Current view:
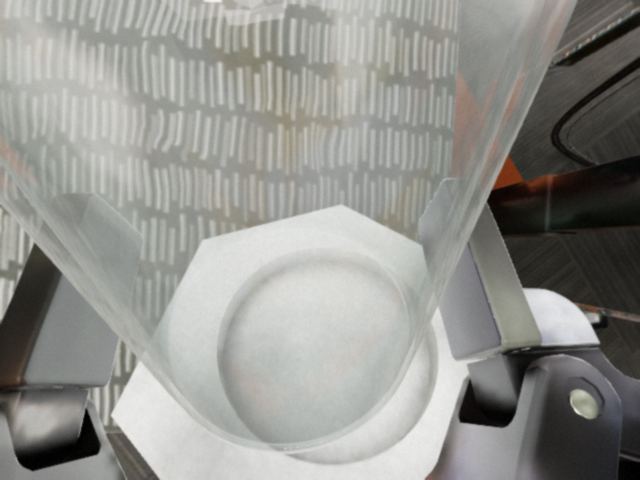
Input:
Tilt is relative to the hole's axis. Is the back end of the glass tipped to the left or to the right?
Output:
left
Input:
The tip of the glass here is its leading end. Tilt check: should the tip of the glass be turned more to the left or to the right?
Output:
left
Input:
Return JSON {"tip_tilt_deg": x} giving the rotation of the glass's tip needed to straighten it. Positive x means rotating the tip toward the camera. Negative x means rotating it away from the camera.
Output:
{"tip_tilt_deg": -3.4}
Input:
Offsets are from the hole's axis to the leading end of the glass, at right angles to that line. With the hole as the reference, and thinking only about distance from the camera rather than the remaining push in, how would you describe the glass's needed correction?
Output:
Further from the camera
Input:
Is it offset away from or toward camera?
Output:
Toward
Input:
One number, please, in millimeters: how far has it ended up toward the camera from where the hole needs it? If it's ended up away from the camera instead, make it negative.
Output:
+2 mm
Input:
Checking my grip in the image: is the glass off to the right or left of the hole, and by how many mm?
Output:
Left, 14 mm
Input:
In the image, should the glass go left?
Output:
No
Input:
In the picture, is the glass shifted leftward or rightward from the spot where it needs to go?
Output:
It's shifted leftward.
